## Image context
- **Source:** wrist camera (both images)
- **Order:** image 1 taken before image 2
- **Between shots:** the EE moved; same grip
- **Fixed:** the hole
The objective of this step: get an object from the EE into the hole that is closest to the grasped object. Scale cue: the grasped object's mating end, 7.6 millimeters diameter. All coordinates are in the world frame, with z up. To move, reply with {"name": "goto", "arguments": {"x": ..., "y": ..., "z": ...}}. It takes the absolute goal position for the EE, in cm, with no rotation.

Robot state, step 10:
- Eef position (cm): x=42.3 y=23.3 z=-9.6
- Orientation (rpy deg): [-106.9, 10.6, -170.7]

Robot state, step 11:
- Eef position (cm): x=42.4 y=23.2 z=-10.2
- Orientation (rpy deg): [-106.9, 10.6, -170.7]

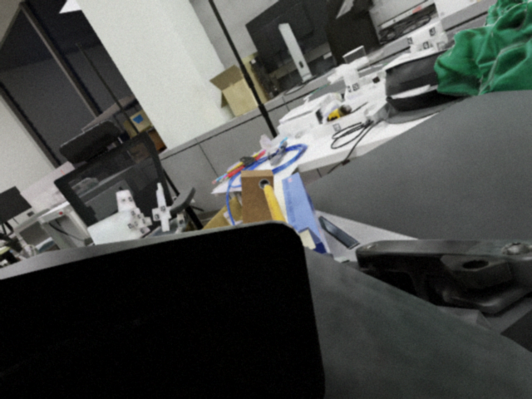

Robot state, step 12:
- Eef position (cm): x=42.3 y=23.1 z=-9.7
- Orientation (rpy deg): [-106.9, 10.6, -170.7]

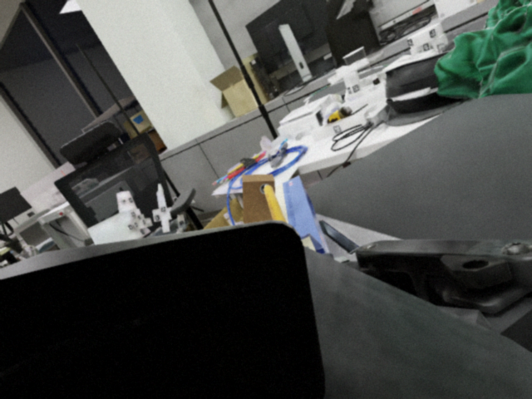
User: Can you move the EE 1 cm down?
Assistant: {"name": "goto", "arguments": {"x": 42.3, "y": 23.1, "z": -10.7}}
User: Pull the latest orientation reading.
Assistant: [-106.9, 10.6, -170.7]
